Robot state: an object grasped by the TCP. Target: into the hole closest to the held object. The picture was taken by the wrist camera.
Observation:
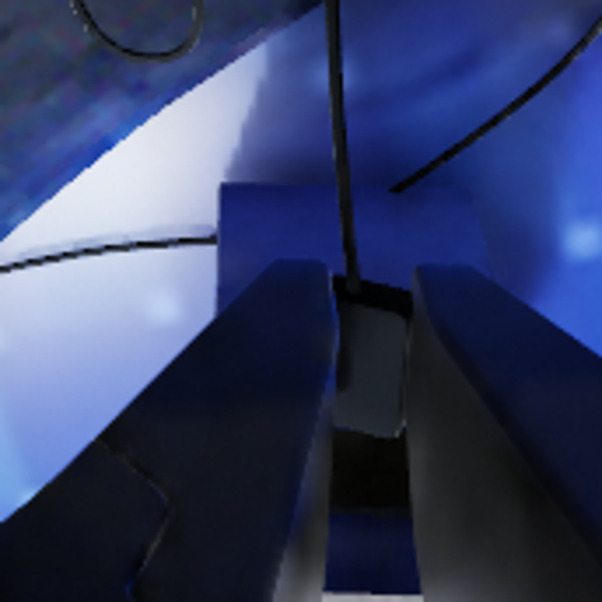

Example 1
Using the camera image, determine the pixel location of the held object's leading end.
(358, 420)
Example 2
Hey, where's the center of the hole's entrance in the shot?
(402, 468)
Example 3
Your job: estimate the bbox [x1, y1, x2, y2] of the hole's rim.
[316, 429, 493, 509]
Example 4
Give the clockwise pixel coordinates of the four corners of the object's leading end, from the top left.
(321, 397), (410, 420), (397, 445), (306, 420)
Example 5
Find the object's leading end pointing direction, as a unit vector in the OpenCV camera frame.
[-0.01, 0.88, 0.47]
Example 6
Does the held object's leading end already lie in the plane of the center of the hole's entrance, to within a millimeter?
No
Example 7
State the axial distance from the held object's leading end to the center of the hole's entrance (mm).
5.3 mm
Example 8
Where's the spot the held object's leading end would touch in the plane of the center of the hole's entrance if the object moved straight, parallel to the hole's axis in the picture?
(354, 477)
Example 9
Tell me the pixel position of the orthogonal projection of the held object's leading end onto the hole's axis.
(407, 411)
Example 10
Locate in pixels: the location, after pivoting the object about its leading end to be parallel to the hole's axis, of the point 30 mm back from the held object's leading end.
(387, 42)
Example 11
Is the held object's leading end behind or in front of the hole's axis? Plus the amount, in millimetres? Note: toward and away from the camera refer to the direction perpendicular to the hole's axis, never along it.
In front, 1.7 mm
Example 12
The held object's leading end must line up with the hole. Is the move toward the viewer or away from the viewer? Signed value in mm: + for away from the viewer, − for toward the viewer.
+1.7
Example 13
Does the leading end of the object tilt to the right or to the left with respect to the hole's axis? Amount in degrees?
0°
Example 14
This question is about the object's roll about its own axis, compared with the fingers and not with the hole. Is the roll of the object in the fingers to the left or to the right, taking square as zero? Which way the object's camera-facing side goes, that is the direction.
Left
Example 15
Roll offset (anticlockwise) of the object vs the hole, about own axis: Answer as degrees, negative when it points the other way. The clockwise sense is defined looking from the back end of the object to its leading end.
-23
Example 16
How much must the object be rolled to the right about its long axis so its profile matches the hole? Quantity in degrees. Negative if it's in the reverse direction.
+23
